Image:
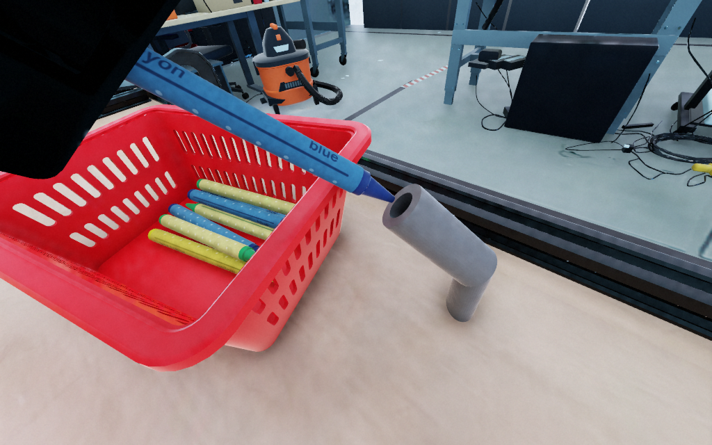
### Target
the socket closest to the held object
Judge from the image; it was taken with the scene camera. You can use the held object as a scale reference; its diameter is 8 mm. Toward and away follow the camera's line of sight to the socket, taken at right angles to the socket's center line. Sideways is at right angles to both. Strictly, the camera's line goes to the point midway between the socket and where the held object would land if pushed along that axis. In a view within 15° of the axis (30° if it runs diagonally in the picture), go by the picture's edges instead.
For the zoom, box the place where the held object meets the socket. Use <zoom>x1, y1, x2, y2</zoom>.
<zoom>300, 100, 430, 230</zoom>
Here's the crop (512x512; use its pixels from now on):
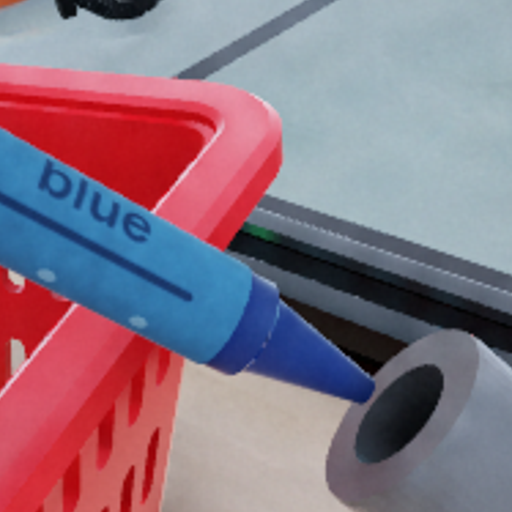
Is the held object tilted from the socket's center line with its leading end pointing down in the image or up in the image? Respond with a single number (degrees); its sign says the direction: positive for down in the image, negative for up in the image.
-10
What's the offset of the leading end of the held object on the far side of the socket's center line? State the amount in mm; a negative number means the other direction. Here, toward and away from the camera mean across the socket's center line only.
0.4
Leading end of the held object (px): (370, 393)
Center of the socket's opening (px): (397, 413)
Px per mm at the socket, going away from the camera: 5.7
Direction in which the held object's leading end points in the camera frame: [0.84, 0.38, 0.40]
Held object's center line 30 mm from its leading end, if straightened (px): (59, 139)
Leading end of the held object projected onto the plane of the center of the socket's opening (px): (394, 413)
